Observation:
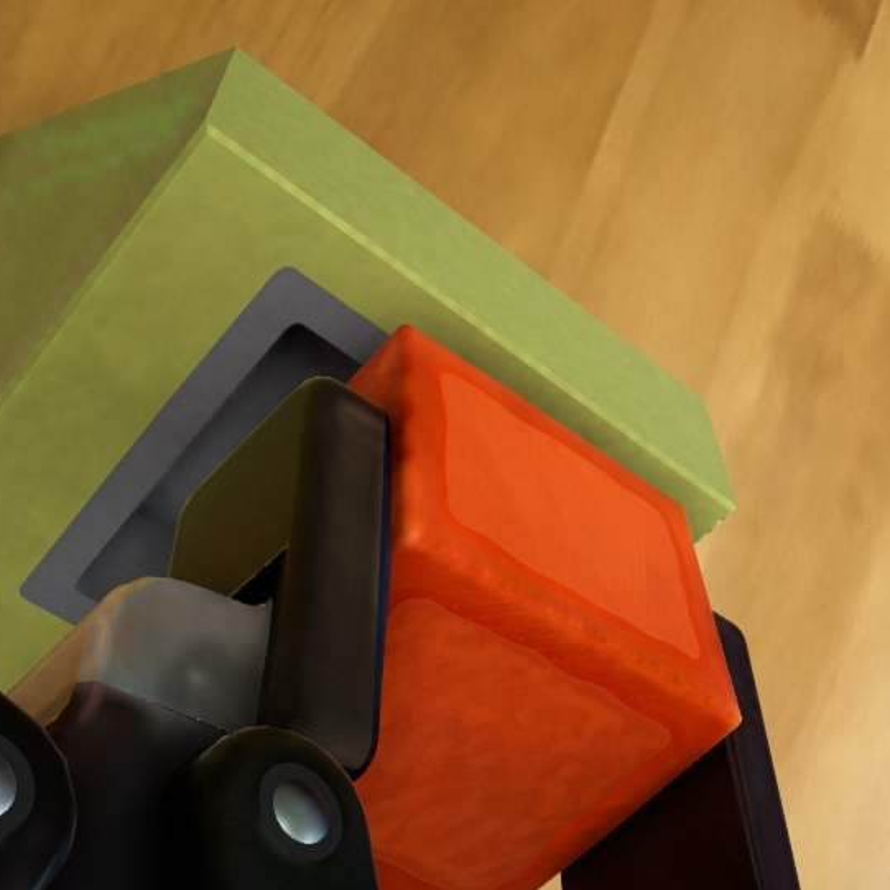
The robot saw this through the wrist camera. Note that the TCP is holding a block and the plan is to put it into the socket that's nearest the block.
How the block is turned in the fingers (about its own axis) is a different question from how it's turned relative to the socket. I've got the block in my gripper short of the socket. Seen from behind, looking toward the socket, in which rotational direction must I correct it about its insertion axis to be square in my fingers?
Clockwise
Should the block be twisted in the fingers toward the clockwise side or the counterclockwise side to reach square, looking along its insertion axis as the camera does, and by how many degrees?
the clockwise side, 2 degrees
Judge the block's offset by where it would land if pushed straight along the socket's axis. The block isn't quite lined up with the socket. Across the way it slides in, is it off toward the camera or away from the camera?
toward
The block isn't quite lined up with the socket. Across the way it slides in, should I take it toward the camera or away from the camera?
away
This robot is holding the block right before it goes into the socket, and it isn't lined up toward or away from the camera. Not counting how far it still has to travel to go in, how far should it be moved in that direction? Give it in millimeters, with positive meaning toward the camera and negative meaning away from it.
-9.6 mm
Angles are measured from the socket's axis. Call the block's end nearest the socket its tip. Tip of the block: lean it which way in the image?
Right
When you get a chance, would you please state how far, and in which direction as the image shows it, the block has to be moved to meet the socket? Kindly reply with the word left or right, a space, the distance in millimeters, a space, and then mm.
left 9.6 mm
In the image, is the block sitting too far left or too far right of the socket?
Right
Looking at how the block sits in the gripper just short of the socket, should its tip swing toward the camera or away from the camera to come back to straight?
Its tip should swing 6° away from the camera.
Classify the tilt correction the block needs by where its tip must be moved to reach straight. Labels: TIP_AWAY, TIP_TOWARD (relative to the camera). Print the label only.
TIP_AWAY
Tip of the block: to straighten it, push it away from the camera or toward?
Away
